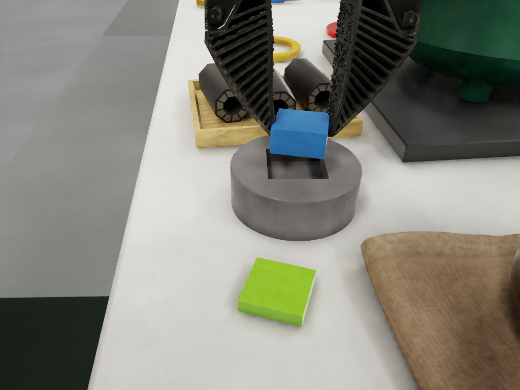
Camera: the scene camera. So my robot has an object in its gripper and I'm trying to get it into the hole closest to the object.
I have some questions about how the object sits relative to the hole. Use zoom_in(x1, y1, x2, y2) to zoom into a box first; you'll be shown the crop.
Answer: zoom_in(230, 80, 350, 200)
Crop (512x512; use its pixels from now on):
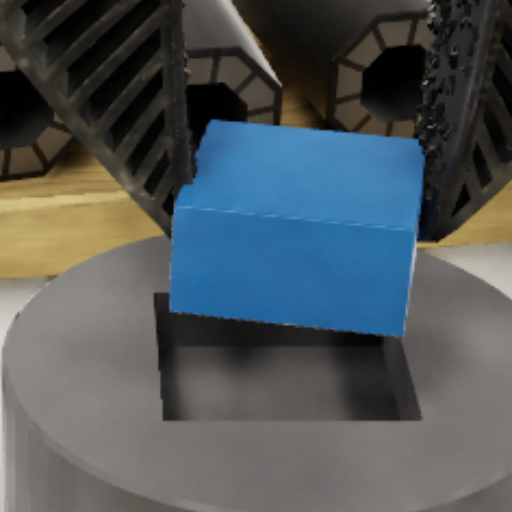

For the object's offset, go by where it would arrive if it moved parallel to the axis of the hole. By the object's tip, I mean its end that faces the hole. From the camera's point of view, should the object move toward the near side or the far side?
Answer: Toward the near side.

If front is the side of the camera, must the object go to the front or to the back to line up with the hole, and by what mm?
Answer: To the front, 1.1 mm.

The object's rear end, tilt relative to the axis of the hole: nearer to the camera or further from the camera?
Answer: further

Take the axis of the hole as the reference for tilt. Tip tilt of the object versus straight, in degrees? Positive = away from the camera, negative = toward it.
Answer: -3°

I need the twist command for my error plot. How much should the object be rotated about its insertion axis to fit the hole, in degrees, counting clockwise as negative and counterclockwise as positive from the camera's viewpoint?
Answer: 12°

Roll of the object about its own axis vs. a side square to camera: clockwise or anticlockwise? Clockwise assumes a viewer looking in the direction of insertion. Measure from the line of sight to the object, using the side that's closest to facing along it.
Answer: clockwise

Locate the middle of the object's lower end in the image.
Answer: (298, 275)

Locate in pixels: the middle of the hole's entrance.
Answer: (281, 353)

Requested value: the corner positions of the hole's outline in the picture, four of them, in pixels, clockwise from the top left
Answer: (153, 292), (387, 292), (423, 420), (163, 421)

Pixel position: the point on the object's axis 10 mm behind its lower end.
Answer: (305, 188)

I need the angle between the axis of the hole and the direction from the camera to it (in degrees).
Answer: 59

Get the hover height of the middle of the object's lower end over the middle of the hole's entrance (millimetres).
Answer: 9.1

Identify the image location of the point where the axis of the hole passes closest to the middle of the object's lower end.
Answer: (286, 280)

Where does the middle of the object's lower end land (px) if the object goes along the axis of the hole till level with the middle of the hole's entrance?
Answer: (292, 348)
